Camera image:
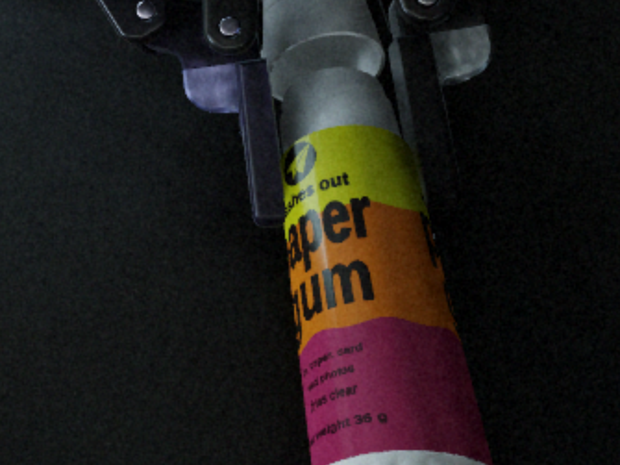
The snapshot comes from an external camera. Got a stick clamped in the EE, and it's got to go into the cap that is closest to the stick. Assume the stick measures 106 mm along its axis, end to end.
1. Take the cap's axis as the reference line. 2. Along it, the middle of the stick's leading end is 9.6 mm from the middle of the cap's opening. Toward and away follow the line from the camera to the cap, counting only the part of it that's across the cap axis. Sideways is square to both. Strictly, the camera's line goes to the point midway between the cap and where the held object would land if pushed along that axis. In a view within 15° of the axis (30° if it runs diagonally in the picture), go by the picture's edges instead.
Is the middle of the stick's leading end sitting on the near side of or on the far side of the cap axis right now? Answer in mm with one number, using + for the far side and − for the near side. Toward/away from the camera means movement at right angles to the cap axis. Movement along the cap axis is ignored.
-1

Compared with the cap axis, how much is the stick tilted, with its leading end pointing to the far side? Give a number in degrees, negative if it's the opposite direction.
6.2

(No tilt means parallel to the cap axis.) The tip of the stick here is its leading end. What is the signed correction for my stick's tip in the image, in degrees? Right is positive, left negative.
-4.4°
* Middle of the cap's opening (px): (324, 71)
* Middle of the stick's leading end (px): (332, 100)
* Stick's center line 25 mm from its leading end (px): (347, 182)
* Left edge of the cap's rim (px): (270, 86)
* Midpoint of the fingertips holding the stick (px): (351, 213)
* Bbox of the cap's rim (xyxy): [269, 34, 381, 104]
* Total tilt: 7.6°
